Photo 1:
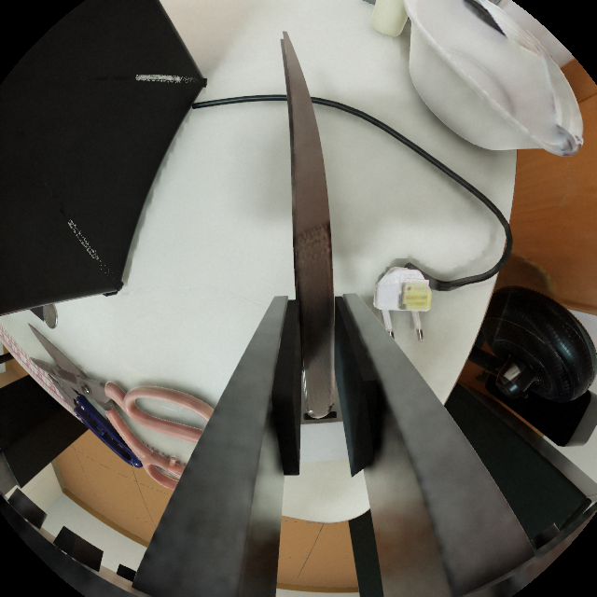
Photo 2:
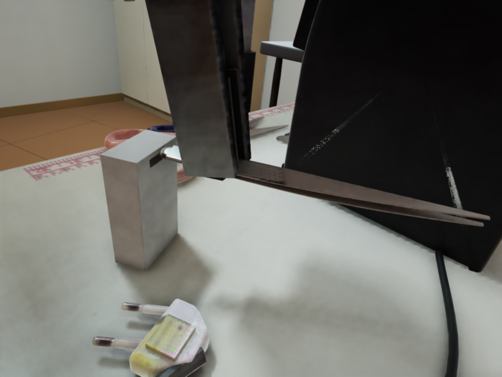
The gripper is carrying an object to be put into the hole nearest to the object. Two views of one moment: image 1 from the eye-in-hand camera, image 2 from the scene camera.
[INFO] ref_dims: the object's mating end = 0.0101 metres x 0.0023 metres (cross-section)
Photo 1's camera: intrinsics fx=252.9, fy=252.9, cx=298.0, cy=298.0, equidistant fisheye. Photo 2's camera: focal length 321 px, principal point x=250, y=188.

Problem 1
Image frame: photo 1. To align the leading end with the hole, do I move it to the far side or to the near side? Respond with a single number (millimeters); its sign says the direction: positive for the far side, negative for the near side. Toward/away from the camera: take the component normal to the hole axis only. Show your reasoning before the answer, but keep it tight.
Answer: Photo 1: leading end at x=320, y=417, hole at x=320, y=415
Photo 2: leading end at x=161, y=150, hole at x=156, y=159
Let g be the gap along the axis, d the offset away from photo 1's camera, and s the offset to the right in photo 1
s ≈ 0.0 mm
In photo 1 it looks -0.8 mm out along the axis: 0.83 g + 0.56 d = -0.8
In photo 2 it looks -4.8 mm across the axis (down is positive): 0.9 d + 0.45 s = -4.8
Solving: g = 2.6 mm, d = -5.3 mm
Final answer: 5.3

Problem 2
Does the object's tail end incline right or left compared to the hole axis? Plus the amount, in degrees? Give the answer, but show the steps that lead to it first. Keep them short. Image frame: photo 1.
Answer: Leading end at x=320, y=417
50 mm back along its center line: x=311, y=266
If it were straight, that would be at x=313, y=266
The difference has a component of 2.6 px left
At about 3.48 px/mm, that's 2.6 / 3.48 = 0.7 mm
Its tail end leans asin(0.7 / 50) = 1° that way, so its leading end points right
Final answer: Left, 1°

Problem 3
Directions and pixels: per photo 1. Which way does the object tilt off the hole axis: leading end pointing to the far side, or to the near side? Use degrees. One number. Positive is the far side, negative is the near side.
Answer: -1

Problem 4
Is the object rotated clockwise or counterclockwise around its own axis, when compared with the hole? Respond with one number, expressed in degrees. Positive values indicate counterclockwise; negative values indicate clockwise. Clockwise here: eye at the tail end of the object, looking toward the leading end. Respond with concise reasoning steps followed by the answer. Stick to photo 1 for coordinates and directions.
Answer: Across its leading end, its midline runs from x=311, y=420 to x=329, y=415
Matched to the hole, that would run from x=310, y=418 to x=330, y=416
So it's rolled about 17° counterclockwise
Final answer: 17

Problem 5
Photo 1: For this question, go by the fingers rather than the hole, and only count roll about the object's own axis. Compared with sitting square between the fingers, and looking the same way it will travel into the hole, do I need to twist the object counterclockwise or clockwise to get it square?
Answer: clockwise

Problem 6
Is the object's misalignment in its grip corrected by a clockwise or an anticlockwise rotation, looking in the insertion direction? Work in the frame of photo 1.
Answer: Clockwise
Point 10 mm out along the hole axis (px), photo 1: x=319, y=392
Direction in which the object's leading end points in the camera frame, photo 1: [0.08, 0.99, 0.12]
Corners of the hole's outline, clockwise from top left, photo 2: x=149, y=159, x=162, y=150, x=163, y=158, x=150, y=168
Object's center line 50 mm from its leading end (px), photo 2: x=260, y=172
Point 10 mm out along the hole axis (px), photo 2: x=174, y=163
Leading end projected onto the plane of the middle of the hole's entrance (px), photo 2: x=156, y=149
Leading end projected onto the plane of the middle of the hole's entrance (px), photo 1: x=320, y=424

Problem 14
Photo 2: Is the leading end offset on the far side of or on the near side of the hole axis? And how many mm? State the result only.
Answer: Near side, 2.3 mm

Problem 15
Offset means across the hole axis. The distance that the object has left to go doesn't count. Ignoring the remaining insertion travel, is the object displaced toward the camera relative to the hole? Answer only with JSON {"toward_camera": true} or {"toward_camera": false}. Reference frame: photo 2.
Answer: {"toward_camera": true}
